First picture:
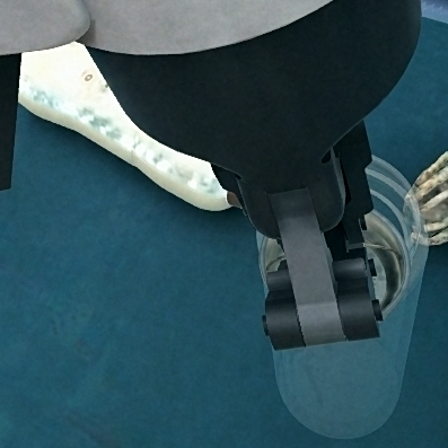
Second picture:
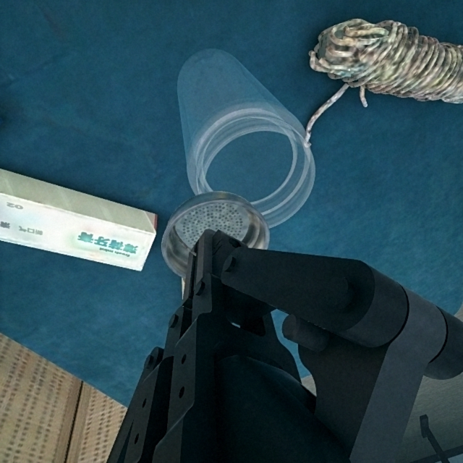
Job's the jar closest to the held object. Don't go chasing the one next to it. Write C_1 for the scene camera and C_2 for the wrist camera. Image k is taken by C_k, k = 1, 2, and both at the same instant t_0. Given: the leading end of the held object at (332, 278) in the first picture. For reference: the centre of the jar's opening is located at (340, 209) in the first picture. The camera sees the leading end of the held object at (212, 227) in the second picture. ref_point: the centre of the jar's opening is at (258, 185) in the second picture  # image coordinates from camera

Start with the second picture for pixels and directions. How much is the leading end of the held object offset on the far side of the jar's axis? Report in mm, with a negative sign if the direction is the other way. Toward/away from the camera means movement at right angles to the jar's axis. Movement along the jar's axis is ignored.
13.3
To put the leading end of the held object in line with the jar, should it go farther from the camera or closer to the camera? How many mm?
Closer, 13.3 mm
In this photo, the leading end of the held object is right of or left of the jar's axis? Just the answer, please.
Left
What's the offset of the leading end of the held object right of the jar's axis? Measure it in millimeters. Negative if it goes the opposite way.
-28.2
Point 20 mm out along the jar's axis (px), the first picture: (341, 182)
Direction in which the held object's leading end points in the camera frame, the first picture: [0.20, 0.62, 0.76]
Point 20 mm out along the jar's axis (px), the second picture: (269, 207)
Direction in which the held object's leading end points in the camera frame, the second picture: [-0.18, -0.61, 0.77]
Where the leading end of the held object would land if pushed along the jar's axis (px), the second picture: (212, 223)
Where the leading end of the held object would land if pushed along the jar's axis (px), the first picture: (332, 281)
